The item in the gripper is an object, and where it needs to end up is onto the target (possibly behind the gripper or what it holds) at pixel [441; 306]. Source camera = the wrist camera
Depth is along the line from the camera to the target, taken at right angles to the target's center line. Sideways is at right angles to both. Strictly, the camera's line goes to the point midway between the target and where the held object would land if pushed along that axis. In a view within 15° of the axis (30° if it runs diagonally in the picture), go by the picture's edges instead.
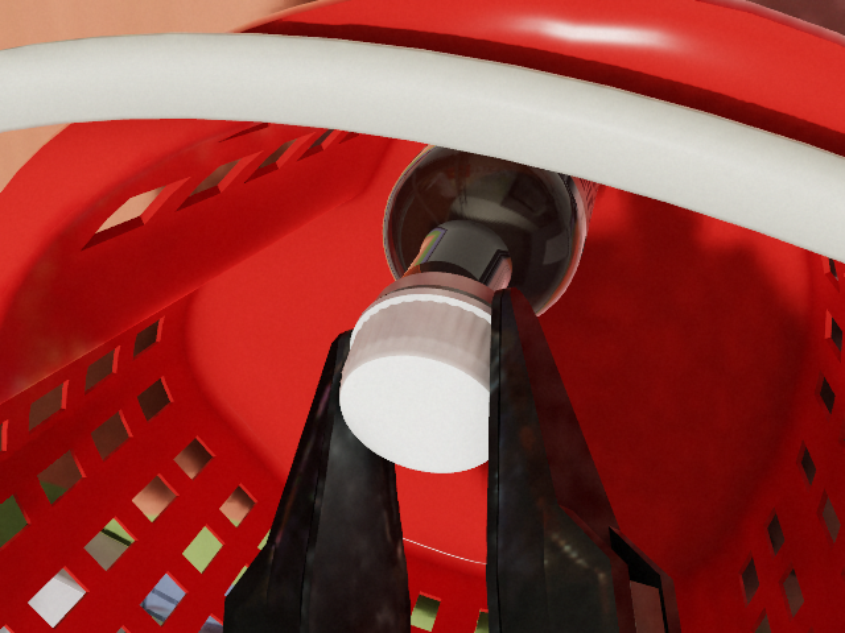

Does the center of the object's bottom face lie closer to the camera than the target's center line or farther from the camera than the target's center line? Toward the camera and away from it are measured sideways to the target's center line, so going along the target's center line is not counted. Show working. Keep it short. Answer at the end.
Leading end at [446, 334], target at [441, 306]
Gap along the axis ≈ 11.7 mm
Pushed straight on, it lands at [465, 297]
Its miss has a component of 19.1 px closer to the camera
Scale that way ≈ 6.02 px/mm
Offset = 19.1 / 6.02 = 3.2 mm
Answer: closer
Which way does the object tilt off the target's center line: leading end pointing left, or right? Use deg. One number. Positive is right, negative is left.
-7
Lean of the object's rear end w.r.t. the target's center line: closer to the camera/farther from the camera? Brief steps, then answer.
If it were straight, the object would be seen about 31° from end-on
It's seen about 43° from end-on
Its rear end leans 43 - 31 = 12° farther from the camera, so its leading end points closer to the camera
Answer: farther
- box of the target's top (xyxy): [394, 260, 490, 349]
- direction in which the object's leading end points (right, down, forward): [0.23, -0.64, 0.73]
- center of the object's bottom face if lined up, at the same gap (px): [421, 343]
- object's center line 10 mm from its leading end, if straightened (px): [428, 372]
